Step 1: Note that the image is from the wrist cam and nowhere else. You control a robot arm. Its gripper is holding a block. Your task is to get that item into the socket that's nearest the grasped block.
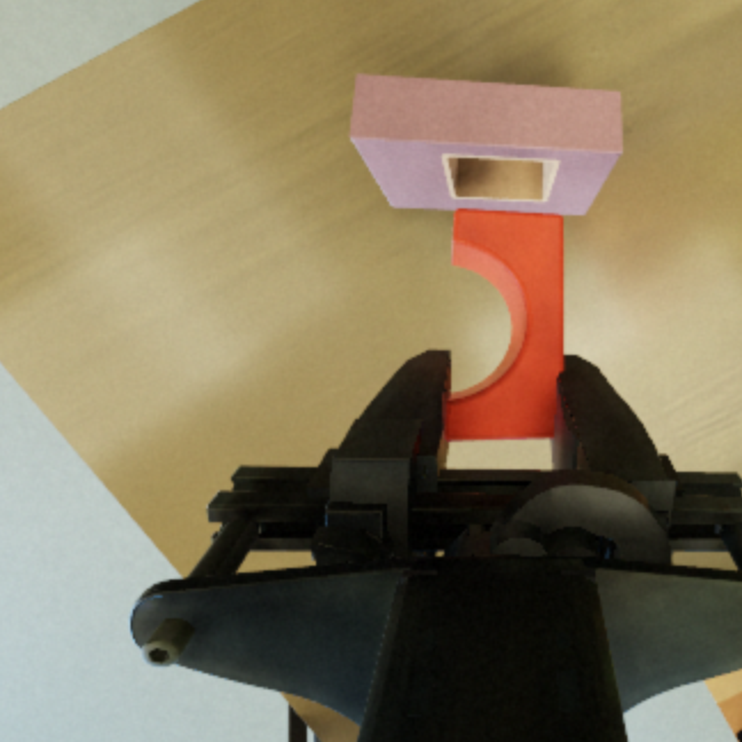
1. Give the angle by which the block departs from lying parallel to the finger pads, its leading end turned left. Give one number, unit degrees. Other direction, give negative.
2
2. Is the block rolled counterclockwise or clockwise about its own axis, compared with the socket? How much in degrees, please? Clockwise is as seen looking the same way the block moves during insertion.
clockwise, 6°
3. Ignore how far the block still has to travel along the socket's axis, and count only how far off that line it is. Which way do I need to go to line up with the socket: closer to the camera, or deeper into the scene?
Deeper into the scene.
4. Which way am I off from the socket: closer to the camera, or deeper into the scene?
Closer to the camera.
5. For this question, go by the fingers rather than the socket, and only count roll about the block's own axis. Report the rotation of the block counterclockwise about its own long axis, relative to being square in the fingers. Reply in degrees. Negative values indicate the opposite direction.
-7
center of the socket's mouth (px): (500, 181)
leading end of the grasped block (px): (503, 225)
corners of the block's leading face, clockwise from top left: (454, 206), (564, 213), (542, 241), (452, 236)
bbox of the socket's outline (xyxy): [447, 156, 554, 200]
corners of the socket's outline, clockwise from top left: (447, 156), (554, 162), (543, 200), (455, 196)
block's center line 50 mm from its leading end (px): (501, 399)
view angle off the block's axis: 73°
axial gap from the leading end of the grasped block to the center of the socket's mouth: 24 mm
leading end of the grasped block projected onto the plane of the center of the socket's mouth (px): (506, 153)
